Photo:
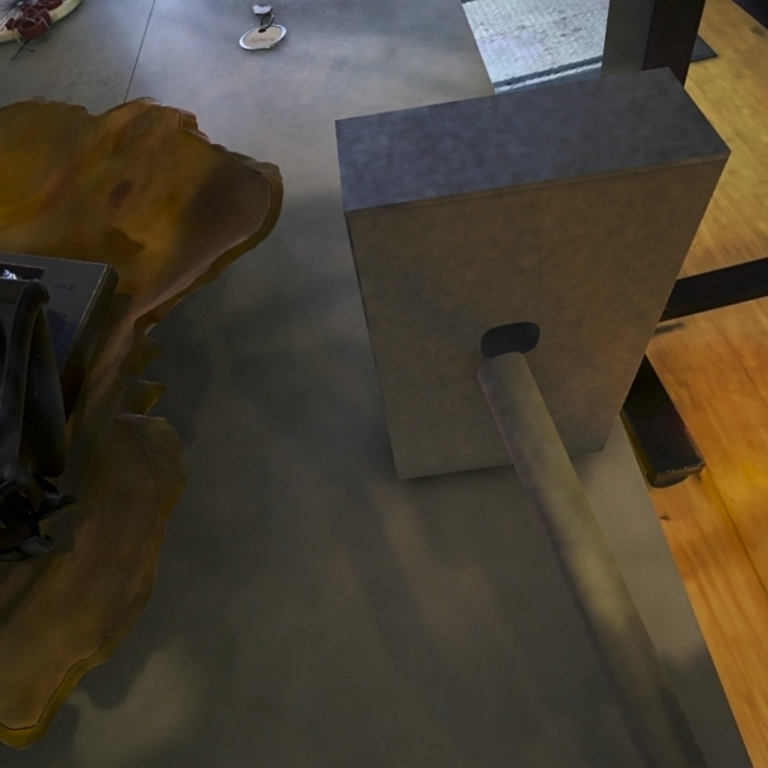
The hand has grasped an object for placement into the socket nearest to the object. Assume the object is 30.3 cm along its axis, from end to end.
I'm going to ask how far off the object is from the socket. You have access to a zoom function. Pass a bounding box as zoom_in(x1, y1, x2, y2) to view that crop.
zoom_in(360, 310, 560, 510)
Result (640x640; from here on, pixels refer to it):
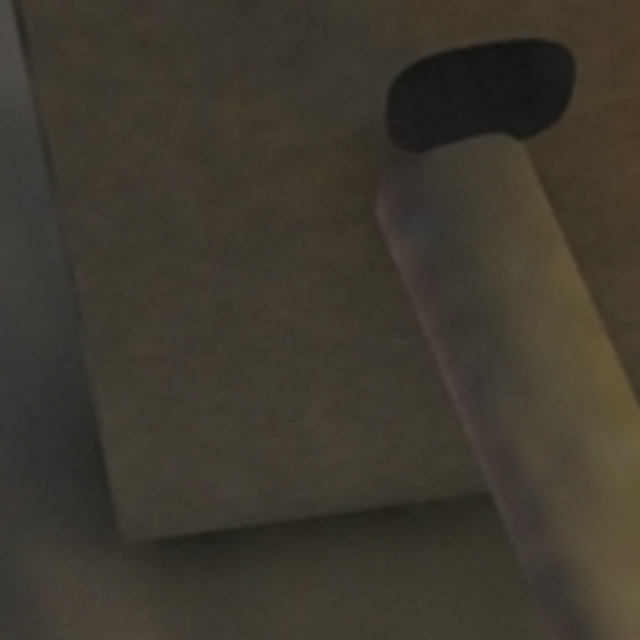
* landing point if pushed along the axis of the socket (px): (426, 107)
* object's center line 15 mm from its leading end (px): (524, 357)
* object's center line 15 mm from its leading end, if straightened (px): (491, 347)
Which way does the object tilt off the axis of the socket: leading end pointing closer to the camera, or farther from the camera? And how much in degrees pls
13° closer
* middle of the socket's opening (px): (479, 98)
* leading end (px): (442, 166)
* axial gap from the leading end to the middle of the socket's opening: 5 mm
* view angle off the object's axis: 68°
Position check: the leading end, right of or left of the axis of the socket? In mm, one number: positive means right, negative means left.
-4
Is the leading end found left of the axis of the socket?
yes
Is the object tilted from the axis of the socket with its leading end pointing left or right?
left
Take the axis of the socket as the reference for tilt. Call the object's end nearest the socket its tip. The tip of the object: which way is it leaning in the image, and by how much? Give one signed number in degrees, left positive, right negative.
7°
